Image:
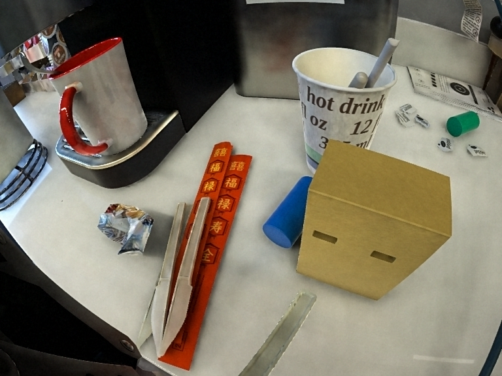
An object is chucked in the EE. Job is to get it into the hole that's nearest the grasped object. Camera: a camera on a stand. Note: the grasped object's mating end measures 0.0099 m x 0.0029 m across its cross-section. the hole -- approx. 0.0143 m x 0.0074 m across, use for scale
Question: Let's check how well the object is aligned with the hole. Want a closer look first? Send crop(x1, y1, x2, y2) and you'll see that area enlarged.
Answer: crop(210, 160, 420, 370)
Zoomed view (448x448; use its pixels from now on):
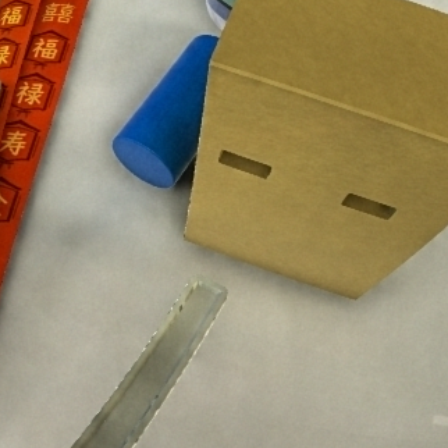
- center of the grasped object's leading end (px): [212, 283]
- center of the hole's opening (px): [244, 164]
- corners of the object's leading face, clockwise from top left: [194, 271], [231, 289], [230, 293], [194, 276]
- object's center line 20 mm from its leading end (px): [166, 355]
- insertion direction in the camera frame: [0.45, -0.72, 0.53]

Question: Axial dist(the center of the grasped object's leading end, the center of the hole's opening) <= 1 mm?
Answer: no
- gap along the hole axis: 34 mm
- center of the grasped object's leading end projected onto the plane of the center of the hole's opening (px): [259, 162]
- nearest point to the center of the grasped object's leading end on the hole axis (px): [197, 281]

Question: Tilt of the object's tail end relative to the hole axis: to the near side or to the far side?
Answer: near side

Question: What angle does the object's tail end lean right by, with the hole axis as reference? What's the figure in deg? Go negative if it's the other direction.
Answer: -8

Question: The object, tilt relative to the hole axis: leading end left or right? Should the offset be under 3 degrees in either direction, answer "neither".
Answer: right

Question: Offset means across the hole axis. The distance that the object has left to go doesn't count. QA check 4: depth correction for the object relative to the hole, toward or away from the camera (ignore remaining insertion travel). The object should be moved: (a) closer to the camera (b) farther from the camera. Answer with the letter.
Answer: b

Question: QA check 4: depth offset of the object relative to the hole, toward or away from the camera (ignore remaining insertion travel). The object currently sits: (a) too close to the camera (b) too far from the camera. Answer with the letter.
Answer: a
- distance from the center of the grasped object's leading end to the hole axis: 5 mm
